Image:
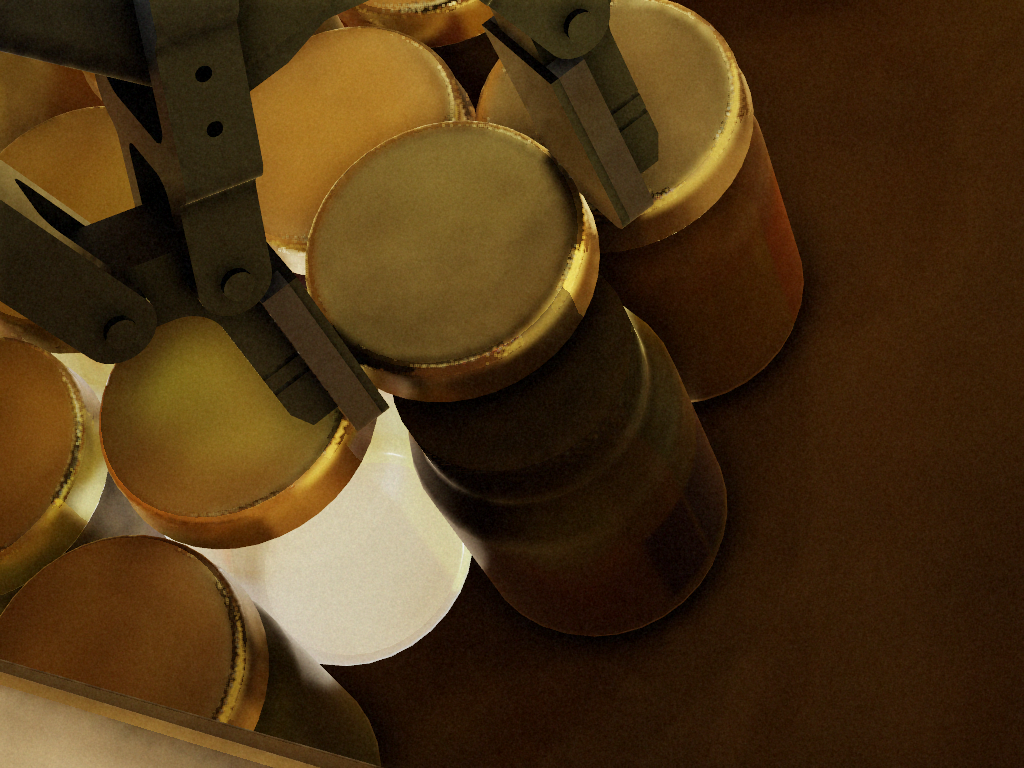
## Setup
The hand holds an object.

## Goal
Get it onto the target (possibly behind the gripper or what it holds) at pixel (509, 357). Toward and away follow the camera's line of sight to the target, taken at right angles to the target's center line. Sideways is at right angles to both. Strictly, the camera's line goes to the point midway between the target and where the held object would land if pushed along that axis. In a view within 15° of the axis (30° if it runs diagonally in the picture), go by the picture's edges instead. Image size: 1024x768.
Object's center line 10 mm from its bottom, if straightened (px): [439, 241]

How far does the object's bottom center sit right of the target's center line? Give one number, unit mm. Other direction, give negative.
0
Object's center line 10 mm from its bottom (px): [442, 243]

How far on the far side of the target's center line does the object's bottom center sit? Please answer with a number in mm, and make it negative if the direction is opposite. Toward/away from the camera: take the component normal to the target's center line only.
17

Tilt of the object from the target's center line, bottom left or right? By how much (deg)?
1° left
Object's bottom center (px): [456, 270]
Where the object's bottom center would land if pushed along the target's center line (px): [465, 286]
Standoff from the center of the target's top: 6 mm

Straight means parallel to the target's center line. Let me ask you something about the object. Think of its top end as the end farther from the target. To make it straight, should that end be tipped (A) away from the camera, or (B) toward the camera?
A

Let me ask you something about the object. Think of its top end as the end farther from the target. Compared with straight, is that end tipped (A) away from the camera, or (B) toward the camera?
B
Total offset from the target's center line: 17 mm
